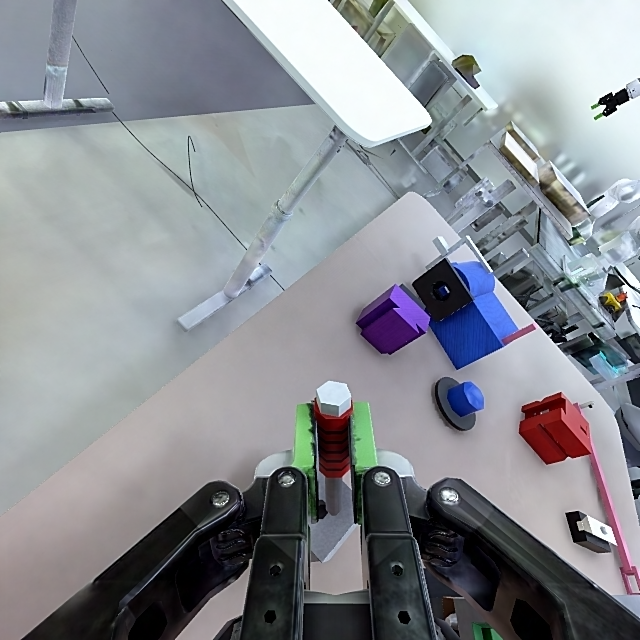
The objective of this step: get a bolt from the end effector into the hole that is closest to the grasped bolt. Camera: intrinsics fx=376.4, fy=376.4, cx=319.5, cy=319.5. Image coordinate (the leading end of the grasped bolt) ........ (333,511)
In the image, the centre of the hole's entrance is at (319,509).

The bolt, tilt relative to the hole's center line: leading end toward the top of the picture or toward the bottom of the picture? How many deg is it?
24° down

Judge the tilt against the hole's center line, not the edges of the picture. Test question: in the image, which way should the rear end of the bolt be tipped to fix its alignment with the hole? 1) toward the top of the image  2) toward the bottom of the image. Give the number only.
2

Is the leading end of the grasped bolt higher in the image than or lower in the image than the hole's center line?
lower

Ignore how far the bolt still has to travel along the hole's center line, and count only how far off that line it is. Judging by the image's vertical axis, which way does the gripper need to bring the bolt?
Up

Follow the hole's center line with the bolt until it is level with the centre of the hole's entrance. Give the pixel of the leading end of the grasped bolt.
(334,512)

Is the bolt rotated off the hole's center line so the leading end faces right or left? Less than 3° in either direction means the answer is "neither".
left

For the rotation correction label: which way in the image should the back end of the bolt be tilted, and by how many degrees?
Left, 4°

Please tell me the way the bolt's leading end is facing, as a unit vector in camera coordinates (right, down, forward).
[0.02, 0.82, 0.57]

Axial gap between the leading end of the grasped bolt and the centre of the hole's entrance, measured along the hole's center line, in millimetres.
Can't tell exactly when looking along the axis: probably 4 to 27 mm. A look from the side would help.
